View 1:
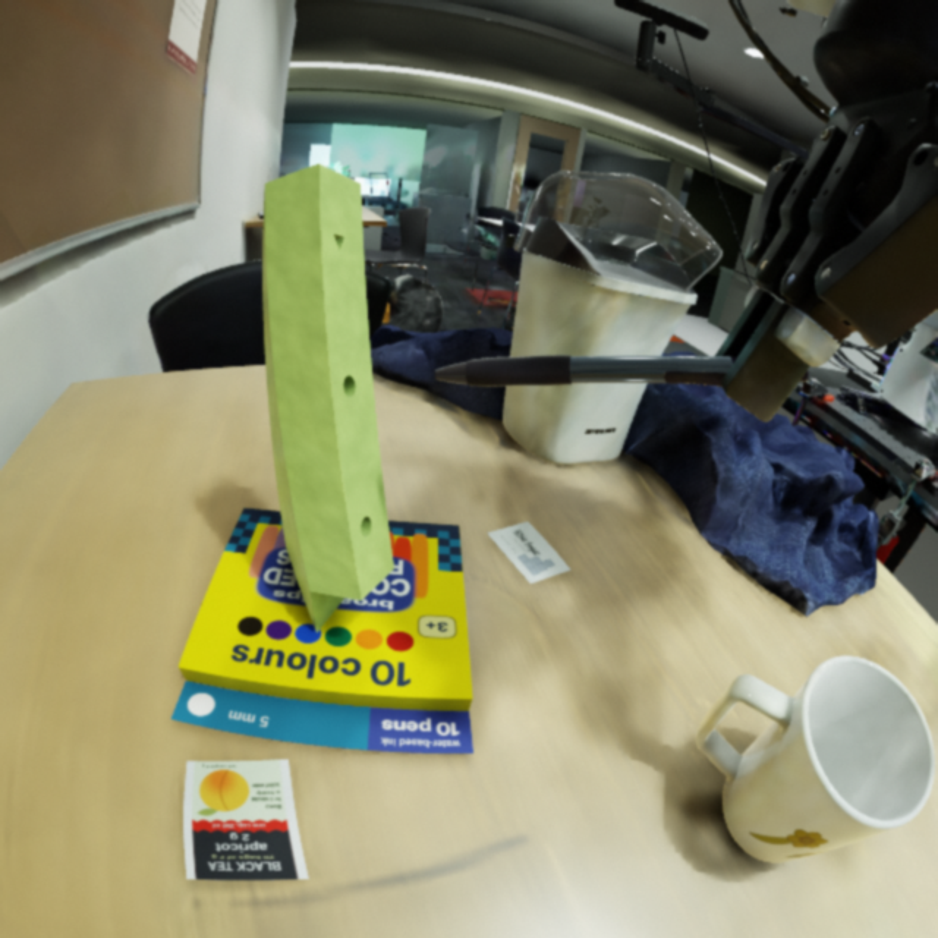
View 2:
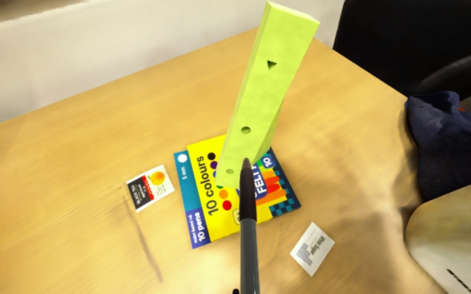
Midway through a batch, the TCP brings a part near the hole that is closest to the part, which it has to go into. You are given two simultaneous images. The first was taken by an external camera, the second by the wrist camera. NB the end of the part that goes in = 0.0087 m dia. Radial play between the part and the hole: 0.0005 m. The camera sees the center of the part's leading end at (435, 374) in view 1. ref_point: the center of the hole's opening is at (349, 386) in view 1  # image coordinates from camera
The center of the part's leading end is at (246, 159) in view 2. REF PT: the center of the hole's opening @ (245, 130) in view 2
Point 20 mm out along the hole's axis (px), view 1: (389, 383)
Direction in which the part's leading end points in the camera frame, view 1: [-0.95, -0.02, 0.32]
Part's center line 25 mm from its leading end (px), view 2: (246, 184)
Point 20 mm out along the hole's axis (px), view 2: (246, 143)
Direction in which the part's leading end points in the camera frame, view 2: [0.02, -0.68, 0.74]
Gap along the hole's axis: 42 mm
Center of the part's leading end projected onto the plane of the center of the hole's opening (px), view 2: (245, 128)
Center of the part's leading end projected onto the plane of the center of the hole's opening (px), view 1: (347, 380)

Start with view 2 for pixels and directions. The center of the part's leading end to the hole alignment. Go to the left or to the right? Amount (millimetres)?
0 mm

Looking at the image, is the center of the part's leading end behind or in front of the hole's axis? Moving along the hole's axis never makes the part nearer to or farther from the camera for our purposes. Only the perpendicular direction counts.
In front

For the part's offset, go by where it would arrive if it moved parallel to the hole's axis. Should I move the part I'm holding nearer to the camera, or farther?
I should move it farther.
